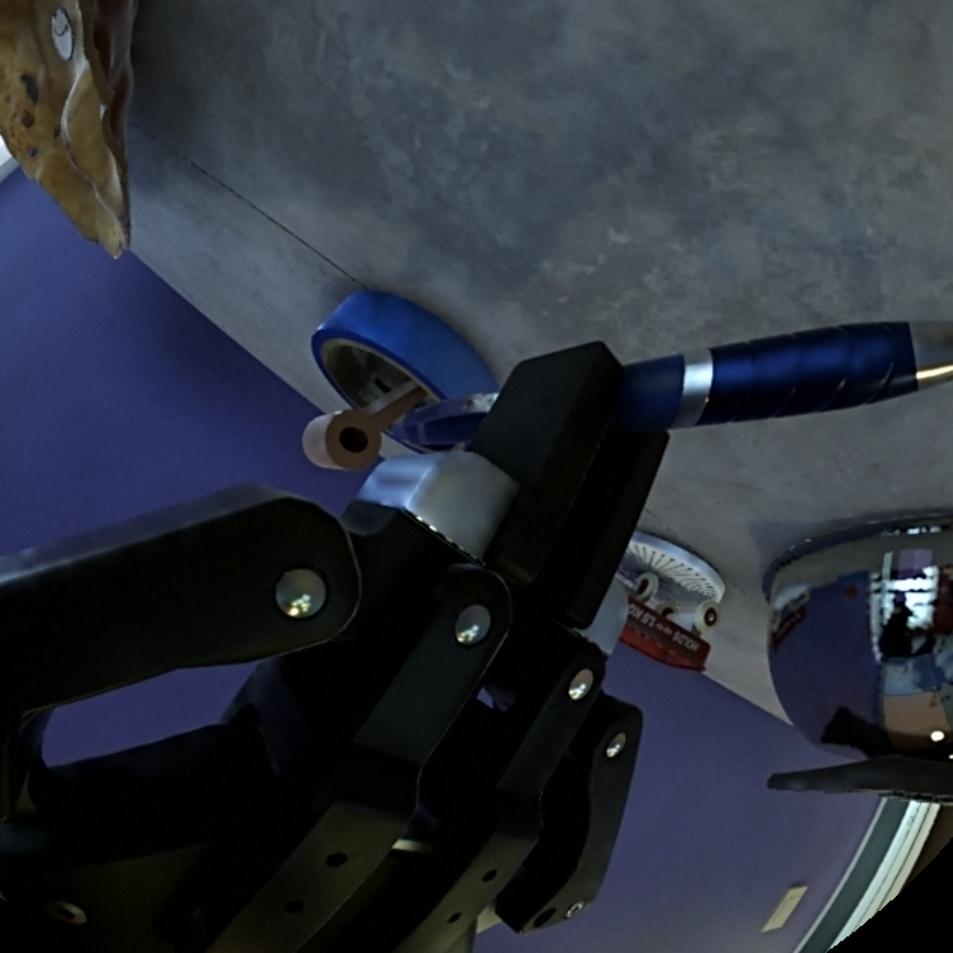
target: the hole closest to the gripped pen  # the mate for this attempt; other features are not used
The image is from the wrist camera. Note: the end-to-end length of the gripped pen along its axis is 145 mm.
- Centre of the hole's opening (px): (353, 439)
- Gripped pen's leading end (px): (399, 429)
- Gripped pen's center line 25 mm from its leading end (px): (440, 424)
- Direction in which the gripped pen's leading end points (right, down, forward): [-0.53, 0.10, 0.84]
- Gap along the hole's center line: 56 mm
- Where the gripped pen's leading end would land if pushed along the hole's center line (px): (342, 435)
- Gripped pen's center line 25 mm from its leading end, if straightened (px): (439, 425)
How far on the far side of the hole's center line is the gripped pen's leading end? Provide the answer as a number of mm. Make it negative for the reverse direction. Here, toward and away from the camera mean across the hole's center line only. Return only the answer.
-5
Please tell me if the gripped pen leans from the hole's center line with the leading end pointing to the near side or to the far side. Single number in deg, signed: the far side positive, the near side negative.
0
